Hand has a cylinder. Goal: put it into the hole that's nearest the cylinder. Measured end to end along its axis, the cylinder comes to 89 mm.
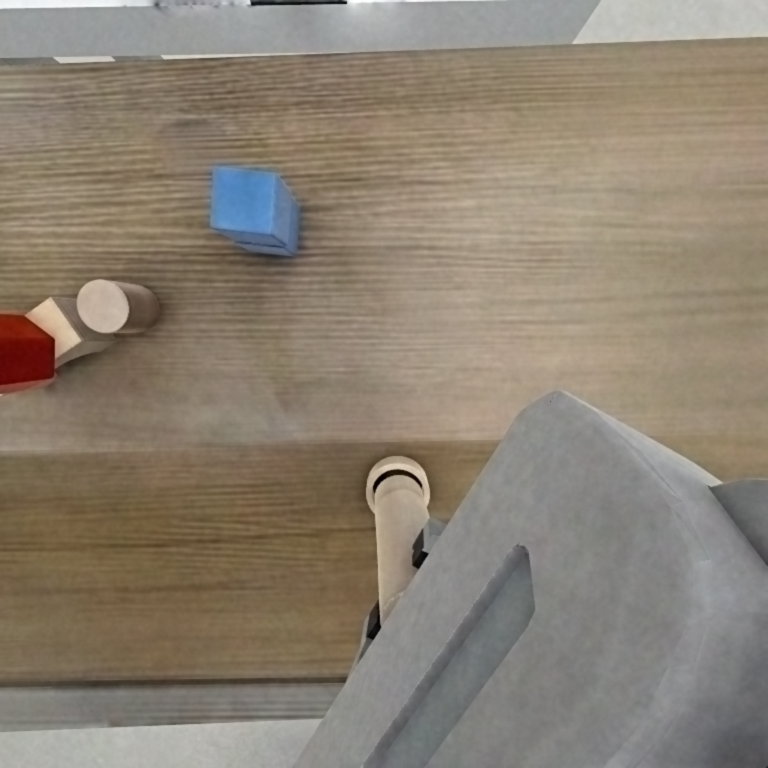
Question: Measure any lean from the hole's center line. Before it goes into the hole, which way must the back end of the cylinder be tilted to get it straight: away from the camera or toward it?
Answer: The back end must be tilted 5° toward the camera.
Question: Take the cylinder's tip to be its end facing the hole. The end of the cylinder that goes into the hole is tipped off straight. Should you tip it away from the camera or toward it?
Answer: away
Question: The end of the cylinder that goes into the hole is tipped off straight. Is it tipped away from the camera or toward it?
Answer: toward
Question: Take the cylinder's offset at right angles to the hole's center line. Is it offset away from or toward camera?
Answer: Toward
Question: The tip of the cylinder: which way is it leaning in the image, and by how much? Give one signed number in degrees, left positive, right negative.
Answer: 3°
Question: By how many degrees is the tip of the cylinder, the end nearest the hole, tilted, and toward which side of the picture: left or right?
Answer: 3° to the left
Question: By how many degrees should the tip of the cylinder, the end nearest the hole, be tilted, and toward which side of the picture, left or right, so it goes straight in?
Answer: 3° to the right
